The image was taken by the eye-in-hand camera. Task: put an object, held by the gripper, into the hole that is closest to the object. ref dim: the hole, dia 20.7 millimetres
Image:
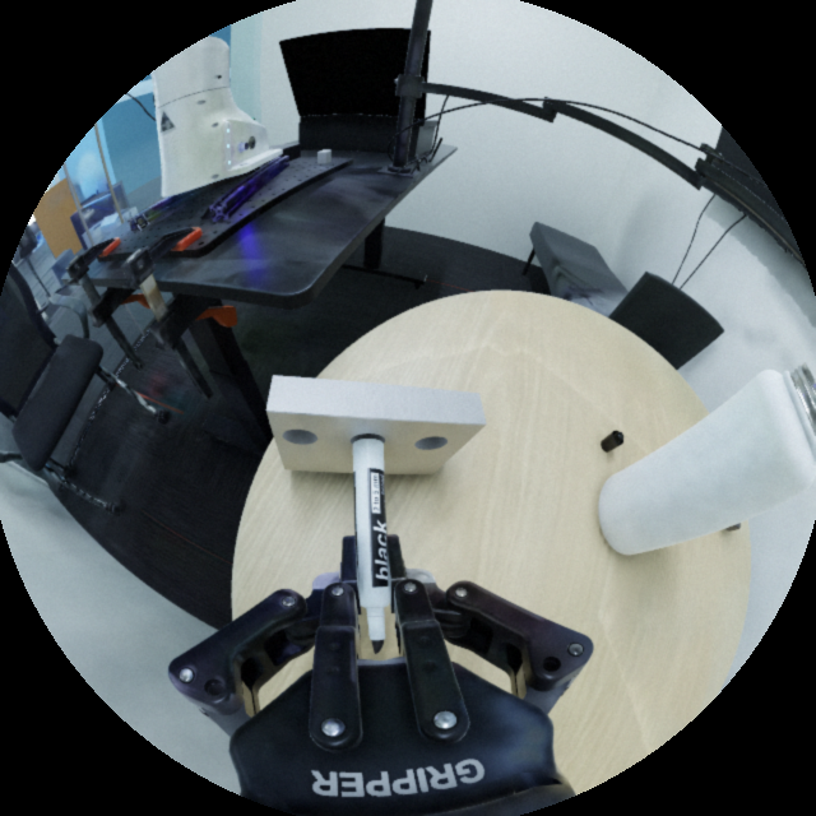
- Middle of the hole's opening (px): (367, 441)
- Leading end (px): (368, 444)
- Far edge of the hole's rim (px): (368, 447)
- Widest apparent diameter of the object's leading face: 31 px
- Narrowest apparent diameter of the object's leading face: 12 px
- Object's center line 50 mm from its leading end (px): (370, 528)
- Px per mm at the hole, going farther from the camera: 0.7
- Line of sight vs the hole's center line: 66.1°
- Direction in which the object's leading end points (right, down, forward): [-0.07, -0.86, 0.51]
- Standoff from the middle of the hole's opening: 1 mm
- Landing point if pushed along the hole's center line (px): (368, 443)
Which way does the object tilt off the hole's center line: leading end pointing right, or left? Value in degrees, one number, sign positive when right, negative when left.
0.7
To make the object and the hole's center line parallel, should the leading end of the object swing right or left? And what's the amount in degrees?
Left, 0.7°
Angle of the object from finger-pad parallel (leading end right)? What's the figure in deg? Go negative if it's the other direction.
0.7
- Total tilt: 0.9°
